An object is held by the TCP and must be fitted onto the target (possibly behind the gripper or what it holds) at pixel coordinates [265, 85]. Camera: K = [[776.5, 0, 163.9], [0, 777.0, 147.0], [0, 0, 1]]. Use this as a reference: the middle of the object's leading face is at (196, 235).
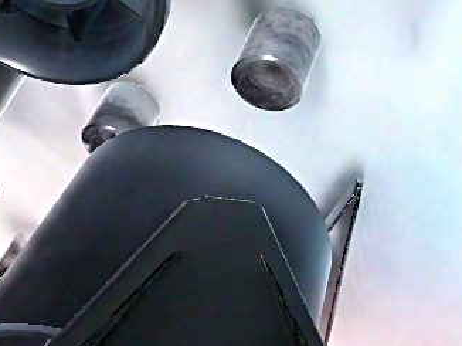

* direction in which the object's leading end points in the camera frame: [0.32, -0.58, 0.75]
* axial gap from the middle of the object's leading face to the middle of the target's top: 49.4 mm
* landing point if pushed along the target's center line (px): (266, 70)

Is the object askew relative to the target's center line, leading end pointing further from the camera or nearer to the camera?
further

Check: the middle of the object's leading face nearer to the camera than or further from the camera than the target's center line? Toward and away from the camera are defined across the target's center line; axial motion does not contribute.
nearer
